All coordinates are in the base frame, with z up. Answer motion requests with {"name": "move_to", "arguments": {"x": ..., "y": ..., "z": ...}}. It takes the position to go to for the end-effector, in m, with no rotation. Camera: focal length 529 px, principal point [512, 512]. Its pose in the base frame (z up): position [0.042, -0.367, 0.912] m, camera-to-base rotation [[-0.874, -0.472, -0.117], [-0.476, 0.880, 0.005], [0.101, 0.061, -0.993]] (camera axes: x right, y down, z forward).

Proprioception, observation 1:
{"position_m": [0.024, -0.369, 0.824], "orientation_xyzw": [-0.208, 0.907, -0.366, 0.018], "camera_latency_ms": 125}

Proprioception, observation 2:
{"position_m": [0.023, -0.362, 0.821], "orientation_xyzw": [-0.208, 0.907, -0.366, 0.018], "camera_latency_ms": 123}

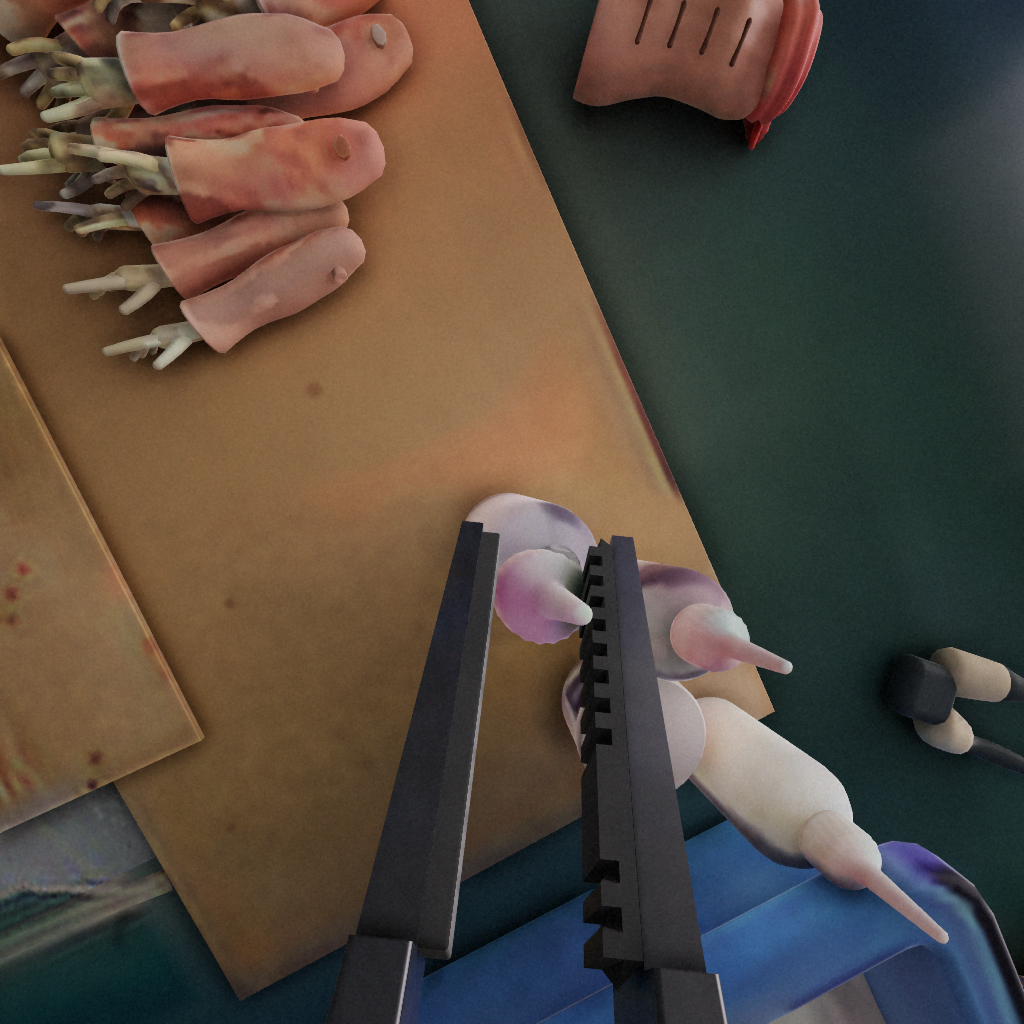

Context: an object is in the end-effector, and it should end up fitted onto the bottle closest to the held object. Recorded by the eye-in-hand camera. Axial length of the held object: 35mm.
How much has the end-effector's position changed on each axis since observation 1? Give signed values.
[-0.001, 0.007, -0.003]
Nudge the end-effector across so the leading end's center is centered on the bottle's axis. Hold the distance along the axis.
{"name": "move_to", "arguments": {"x": 0.013, "y": -0.365, "z": 0.821}}
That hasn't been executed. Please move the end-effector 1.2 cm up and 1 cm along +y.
{"name": "move_to", "arguments": {"x": 0.023, "y": -0.352, "z": 0.833}}
